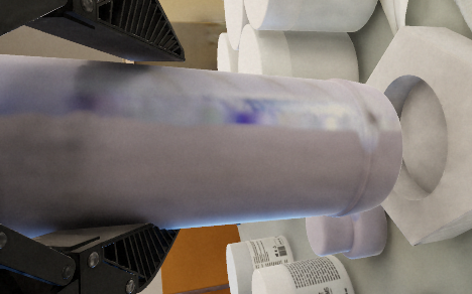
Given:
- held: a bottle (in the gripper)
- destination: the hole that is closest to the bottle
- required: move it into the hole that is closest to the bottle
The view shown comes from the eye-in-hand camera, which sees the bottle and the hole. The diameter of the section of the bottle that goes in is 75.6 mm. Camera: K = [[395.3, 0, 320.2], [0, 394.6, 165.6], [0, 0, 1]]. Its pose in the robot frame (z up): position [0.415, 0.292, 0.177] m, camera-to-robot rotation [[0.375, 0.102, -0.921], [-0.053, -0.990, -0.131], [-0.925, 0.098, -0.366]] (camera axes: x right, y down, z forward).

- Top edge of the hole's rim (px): (401, 76)
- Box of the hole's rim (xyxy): [374, 74, 447, 200]
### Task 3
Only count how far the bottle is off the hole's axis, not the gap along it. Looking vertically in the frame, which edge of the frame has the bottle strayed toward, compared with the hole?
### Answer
The bottom edge
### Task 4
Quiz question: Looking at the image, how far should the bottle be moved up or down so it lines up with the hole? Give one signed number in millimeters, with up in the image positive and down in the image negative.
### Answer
+4 mm
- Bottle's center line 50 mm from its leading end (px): (287, 148)
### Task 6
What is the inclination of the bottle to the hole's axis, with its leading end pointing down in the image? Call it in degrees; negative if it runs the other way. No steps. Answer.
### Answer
4
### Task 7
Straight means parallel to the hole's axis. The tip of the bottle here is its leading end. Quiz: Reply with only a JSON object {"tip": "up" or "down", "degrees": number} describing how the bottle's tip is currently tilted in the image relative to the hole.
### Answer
{"tip": "down", "degrees": 4}
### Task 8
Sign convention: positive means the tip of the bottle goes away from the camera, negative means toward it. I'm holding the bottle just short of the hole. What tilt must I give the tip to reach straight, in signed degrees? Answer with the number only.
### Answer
-9
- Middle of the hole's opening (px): (406, 138)
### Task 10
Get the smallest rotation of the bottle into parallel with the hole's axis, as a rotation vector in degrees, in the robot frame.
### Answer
[5, -9, 0]
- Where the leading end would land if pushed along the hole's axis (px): (406, 144)
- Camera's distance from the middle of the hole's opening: 24.8 cm
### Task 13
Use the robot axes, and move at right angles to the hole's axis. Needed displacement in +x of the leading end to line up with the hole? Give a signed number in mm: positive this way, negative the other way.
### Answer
0
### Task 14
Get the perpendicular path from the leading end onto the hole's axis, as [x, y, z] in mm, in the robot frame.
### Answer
[-0.3, 3.5, 0.0]
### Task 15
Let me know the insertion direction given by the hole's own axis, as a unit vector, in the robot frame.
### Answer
[0.00, 0.00, -1.00]
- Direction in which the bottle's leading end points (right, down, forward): [0.86, -0.03, 0.51]
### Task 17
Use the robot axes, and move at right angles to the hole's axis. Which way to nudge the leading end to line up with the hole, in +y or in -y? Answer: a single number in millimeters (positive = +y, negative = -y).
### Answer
3
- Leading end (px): (364, 148)
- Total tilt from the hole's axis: 10 degrees
